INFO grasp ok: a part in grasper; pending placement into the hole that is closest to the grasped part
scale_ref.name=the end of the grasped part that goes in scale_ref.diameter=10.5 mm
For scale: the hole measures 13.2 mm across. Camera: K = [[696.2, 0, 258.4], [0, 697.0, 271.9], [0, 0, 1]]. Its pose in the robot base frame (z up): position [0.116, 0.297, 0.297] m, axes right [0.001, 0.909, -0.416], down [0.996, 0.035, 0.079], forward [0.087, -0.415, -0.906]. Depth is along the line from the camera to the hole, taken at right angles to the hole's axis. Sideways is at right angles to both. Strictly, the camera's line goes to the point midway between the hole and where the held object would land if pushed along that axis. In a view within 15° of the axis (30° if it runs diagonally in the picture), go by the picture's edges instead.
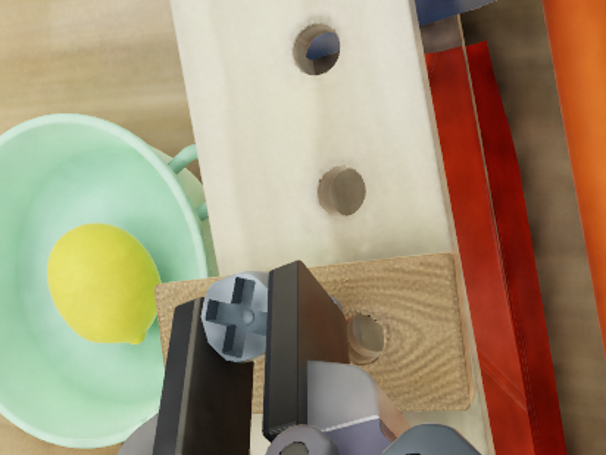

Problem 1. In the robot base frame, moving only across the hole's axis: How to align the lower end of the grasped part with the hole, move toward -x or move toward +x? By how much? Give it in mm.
+x, 7.3 mm
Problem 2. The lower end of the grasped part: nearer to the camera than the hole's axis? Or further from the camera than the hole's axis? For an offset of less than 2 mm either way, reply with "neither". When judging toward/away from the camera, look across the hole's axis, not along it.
further
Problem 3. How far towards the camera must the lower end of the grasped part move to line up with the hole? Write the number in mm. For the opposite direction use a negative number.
+3.0
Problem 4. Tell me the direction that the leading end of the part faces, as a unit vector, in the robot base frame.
[0.11, 0.02, -0.99]
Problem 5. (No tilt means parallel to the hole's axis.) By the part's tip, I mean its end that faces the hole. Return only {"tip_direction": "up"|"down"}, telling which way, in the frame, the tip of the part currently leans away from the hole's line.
{"tip_direction": "down"}
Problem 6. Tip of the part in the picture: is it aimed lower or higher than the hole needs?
lower
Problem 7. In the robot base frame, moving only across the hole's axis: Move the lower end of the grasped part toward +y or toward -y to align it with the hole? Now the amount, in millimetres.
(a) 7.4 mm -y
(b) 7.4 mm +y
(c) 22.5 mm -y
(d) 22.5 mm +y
b
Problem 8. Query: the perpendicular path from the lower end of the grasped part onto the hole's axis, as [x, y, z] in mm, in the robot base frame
[7.3, 7.4, 0.0]
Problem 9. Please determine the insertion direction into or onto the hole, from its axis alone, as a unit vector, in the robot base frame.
[0.00, 0.00, -1.00]
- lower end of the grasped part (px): (328, 312)
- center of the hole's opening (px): (359, 339)
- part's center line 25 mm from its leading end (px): (292, 314)
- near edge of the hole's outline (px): (381, 328)
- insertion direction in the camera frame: [0.42, -0.08, 0.91]
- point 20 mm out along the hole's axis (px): (335, 352)
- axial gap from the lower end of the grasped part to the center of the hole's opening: 3.5 mm
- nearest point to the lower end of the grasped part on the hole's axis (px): (355, 341)
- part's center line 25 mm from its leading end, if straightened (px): (293, 326)
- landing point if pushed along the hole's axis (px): (333, 310)
